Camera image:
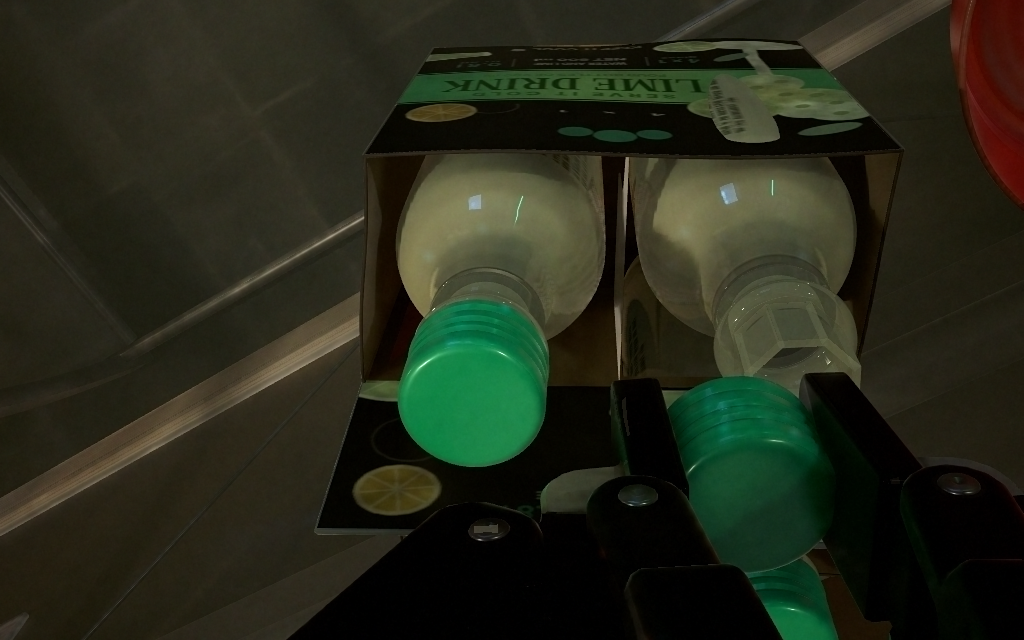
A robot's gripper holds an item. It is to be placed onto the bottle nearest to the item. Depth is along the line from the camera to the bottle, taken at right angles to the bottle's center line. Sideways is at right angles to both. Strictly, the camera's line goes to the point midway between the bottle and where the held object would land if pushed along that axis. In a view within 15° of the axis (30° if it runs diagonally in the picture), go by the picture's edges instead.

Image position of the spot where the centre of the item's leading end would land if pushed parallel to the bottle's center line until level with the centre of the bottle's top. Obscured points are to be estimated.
(723, 405)
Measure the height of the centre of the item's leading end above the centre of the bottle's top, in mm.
11.4 mm
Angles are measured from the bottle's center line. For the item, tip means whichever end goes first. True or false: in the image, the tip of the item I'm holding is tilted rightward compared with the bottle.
False
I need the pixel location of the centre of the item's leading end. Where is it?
(731, 442)
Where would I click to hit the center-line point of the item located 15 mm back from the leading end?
(749, 499)
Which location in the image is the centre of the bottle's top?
(801, 390)
